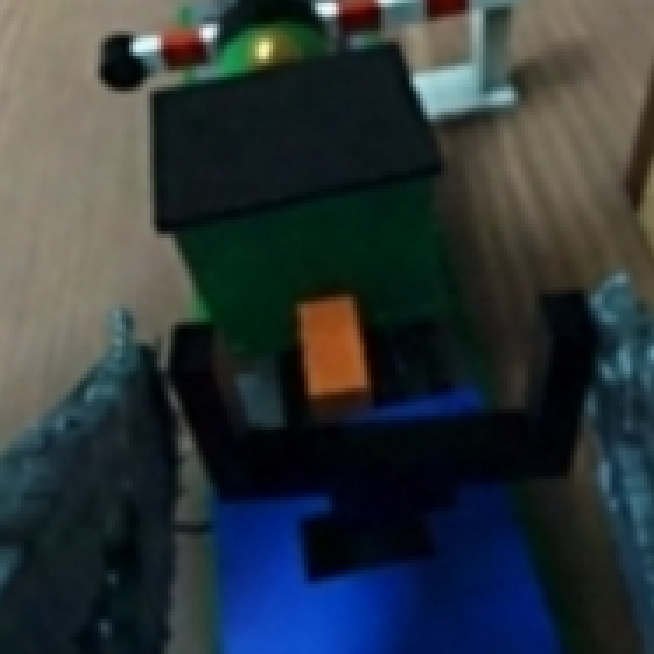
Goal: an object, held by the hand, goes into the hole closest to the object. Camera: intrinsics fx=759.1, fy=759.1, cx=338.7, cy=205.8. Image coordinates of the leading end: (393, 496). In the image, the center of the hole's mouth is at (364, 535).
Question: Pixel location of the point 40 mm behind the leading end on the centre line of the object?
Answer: (379, 343)
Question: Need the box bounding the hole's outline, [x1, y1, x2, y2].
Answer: [303, 496, 429, 577]
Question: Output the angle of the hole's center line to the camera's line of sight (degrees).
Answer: 18 deg
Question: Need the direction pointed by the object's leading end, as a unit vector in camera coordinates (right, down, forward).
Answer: [0.09, 0.75, 0.66]
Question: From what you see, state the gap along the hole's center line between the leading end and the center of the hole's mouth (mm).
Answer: 19.7 mm
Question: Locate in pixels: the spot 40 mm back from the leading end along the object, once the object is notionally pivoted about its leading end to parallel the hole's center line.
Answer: (374, 381)
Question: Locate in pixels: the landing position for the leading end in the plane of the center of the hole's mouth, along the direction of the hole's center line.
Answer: (400, 534)
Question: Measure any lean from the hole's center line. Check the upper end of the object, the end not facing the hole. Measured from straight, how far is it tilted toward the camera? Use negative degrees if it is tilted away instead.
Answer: -8°
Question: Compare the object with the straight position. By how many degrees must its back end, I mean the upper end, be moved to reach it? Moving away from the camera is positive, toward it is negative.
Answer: -8°
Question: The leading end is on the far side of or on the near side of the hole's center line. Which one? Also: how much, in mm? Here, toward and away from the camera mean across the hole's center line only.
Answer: Near side, 1.3 mm
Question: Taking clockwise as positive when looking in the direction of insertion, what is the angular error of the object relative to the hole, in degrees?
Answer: 8°
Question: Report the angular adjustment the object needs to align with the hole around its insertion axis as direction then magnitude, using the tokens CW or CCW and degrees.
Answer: CCW 8
